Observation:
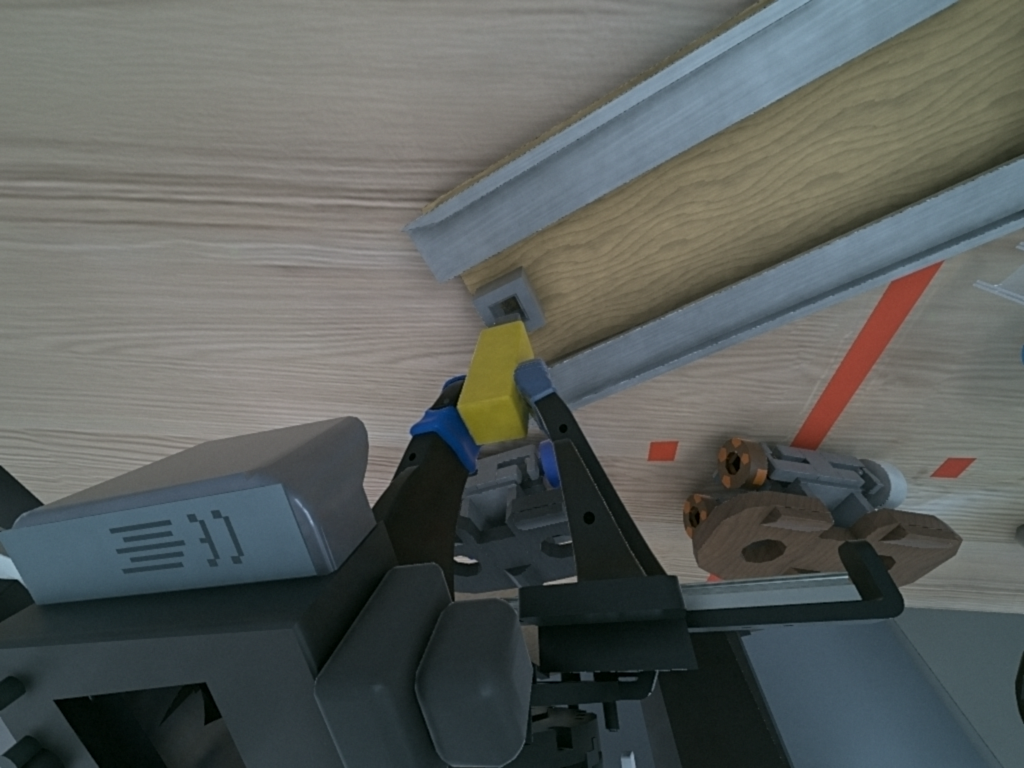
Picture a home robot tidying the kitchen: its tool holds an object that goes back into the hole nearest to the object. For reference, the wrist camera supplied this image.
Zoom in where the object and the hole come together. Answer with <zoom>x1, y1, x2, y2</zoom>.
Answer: <zoom>430, 240, 560, 370</zoom>
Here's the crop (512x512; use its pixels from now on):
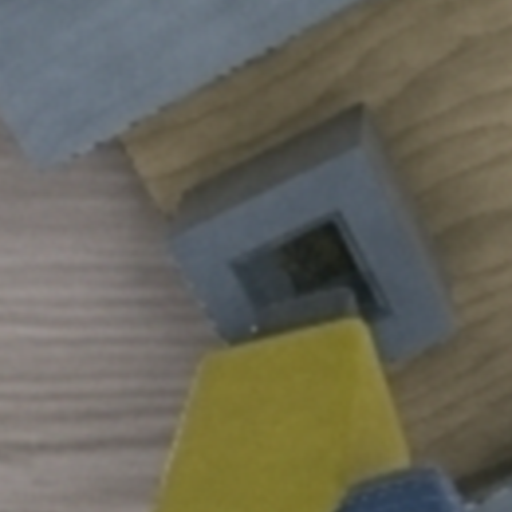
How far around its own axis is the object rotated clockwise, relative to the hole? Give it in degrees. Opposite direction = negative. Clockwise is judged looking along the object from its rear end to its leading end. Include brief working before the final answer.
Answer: Across its leading end, its midline runs from (280, 339) to (361, 319)
Matched to the hole, that would run from (283, 345) to (359, 313)
So it's rolled about 10° clockwise
=> 10
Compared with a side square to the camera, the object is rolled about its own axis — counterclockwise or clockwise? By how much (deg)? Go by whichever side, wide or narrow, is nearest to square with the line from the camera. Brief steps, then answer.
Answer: Across its leading end, its midline runs from (280, 339) to (361, 319)
Square to the camera, that would run from (278, 321) to (362, 337)
So it's rolled about 28° counterclockwise
=> 28 degrees counterclockwise
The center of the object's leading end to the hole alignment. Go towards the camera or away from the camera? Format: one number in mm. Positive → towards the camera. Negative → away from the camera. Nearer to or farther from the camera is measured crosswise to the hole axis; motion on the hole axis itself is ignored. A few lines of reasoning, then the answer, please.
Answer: Leading end at (320, 329), hole at (311, 289)
Gap along the axis ≈ 6.5 mm
Pushed straight in, it lands at (323, 308)
Its miss has a component of 17.4 px away from the camera
Scale that way ≈ 7.2 px/mm
Offset = 17.4 / 7.2 = 2.4 mm
=> 2.4
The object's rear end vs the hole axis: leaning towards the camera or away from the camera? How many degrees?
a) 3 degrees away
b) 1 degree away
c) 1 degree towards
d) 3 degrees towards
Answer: a
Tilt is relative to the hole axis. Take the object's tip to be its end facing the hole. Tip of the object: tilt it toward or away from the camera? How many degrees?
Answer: Away, 3°
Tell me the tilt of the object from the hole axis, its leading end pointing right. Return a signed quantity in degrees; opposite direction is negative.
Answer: 2
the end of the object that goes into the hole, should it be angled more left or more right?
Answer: left
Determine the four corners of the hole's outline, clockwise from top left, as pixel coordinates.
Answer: (231, 263), (336, 213), (389, 313), (287, 360)
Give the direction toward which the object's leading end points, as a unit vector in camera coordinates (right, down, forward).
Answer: [0.09, -0.60, 0.79]
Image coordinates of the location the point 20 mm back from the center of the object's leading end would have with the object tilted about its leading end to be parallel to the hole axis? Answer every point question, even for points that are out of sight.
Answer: (311, 404)
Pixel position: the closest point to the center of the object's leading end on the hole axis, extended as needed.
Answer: (308, 310)
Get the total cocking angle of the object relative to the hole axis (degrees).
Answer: 4
